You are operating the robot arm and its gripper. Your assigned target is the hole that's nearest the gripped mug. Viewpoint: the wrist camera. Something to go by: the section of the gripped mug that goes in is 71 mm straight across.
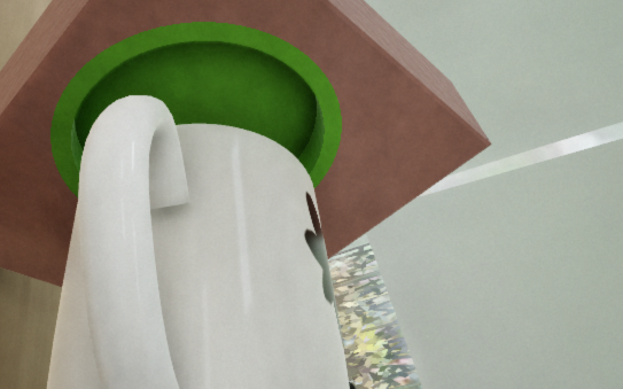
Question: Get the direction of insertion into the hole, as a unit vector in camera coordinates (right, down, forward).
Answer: [-0.15, -0.69, 0.71]

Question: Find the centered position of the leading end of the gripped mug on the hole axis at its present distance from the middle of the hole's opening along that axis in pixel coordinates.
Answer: [203, 162]

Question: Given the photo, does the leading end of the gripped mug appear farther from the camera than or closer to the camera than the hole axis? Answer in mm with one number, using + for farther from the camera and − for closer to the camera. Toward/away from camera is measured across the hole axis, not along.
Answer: 18.1

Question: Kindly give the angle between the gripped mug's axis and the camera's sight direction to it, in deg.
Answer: 51 deg

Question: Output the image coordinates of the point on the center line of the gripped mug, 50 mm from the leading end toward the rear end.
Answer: [201, 363]

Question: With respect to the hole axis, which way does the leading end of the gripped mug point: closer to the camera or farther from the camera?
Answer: Closer

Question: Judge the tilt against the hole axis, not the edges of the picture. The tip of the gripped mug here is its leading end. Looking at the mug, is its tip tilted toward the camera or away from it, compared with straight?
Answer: toward

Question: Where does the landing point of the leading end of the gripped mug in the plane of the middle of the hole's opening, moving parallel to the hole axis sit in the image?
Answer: [198, 191]

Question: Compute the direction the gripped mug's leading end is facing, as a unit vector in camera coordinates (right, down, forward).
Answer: [-0.08, -0.73, 0.68]

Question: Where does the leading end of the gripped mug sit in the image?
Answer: [199, 205]

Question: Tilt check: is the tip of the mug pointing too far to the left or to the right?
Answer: right

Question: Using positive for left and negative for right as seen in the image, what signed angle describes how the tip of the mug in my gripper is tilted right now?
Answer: -4°

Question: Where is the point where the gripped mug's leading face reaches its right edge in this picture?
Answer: [313, 199]

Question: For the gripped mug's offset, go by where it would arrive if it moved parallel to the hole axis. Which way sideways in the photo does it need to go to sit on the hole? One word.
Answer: right

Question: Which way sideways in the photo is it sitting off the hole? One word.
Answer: left
